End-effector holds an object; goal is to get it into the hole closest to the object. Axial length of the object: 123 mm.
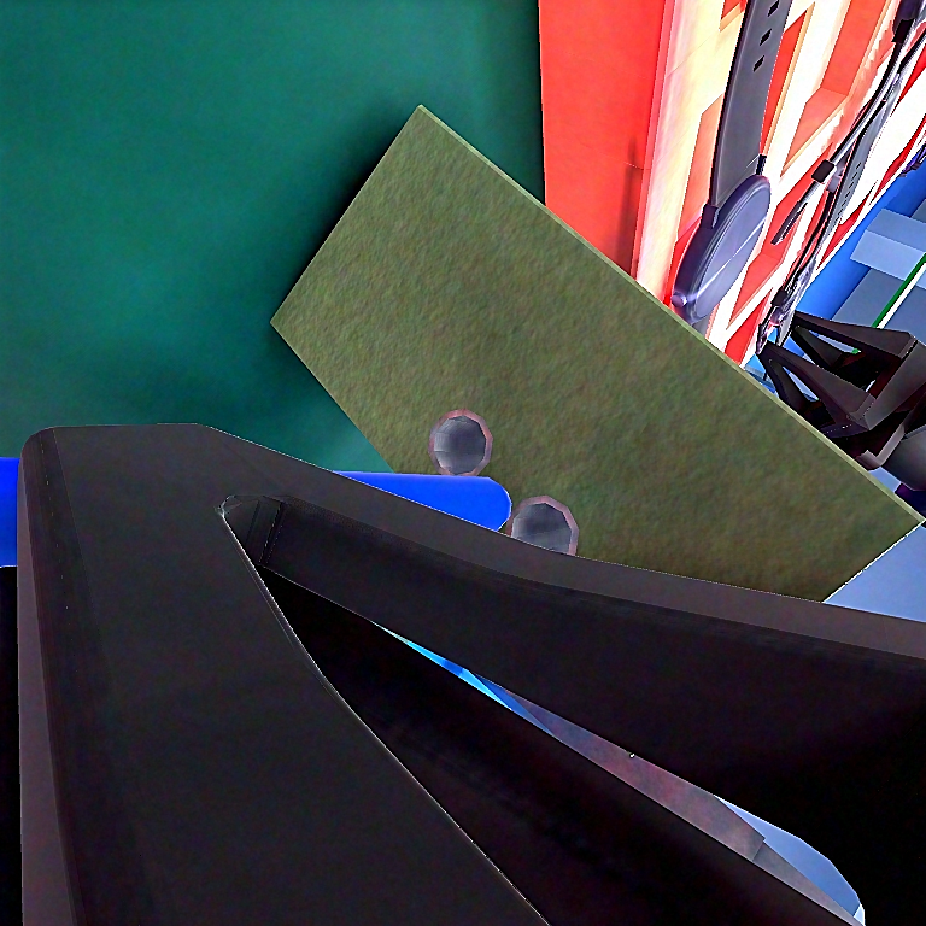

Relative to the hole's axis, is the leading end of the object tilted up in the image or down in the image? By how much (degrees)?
down, 3 degrees
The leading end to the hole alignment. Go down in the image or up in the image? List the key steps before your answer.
Leading end at [495, 506], hole at [540, 534]
Gap along the axis ≈ 9.0 mm
Pushed straight in, it lands at [520, 504]
Its miss has a component of 32.2 px up in the image
Scale that way ≈ 6.79 px/mm
Offset = 32.2 / 6.79 = 4.7 mm
Answer: down
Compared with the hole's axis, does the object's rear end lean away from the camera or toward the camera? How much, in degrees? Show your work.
Leading end at [495, 506]
10 mm back along its center line: [444, 507]
If it were straight, that would be at [462, 508]
The difference has a component of 18.1 px away from the camera
At about 7.14 px/mm, that's 18.1 / 7.14 = 2.5 mm
Its rear end leans asin(2.5 / 10) = 14° that way, so its leading end points toward the camera
Answer: away, 14 degrees
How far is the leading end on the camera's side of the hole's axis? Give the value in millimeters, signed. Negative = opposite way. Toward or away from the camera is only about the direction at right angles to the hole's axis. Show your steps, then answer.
Leading end at [495, 506], hole at [540, 534]
Gap along the axis ≈ 9.0 mm
Pushed straight in, it lands at [520, 504]
Its miss has a component of 15.5 px away from the camera
Scale that way ≈ 6.31 px/mm
Offset = 15.5 / 6.31 = 2.5 mm
Answer: -2.5
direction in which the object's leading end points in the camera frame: [0.67, 0.04, 0.74]
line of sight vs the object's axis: 39 degrees
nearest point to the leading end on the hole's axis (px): [517, 539]
